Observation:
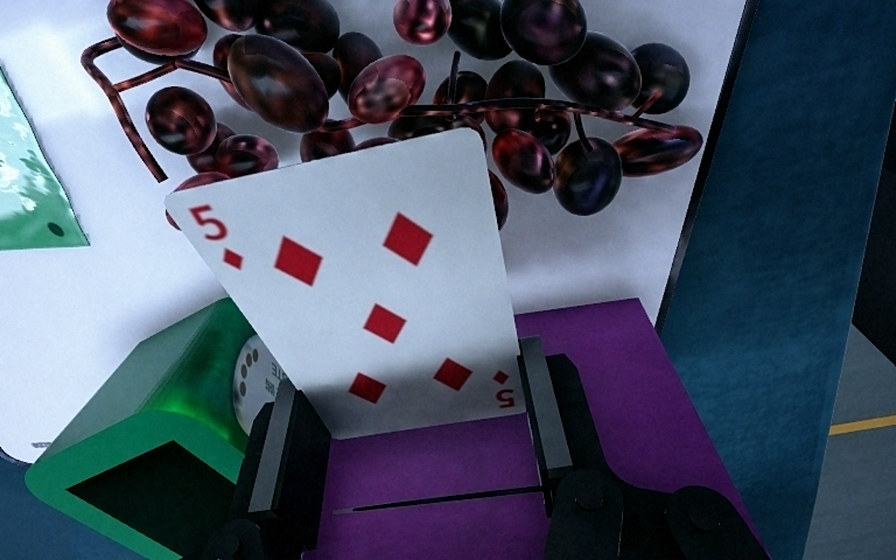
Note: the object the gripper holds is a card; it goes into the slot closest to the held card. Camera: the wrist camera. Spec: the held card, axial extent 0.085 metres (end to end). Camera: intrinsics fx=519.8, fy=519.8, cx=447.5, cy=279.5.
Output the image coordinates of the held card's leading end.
(429, 426)
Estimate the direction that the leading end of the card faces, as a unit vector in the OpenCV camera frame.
[0.20, 0.71, 0.68]
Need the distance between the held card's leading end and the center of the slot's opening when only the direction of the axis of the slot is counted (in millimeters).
15.0
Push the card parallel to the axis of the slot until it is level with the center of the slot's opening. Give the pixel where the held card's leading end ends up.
(439, 458)
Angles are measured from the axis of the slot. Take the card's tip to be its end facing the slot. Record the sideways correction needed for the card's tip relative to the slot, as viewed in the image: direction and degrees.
Left, 4°
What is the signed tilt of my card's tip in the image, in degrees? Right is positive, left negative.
4°
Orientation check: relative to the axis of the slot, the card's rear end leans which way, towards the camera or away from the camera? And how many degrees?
7° towards
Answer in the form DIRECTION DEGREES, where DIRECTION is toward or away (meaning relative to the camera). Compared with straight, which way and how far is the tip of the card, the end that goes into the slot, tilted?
away 7
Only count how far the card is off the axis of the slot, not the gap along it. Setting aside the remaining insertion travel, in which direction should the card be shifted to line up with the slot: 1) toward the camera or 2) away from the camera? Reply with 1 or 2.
1
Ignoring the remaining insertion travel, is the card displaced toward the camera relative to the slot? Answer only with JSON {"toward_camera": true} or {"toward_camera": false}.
{"toward_camera": false}
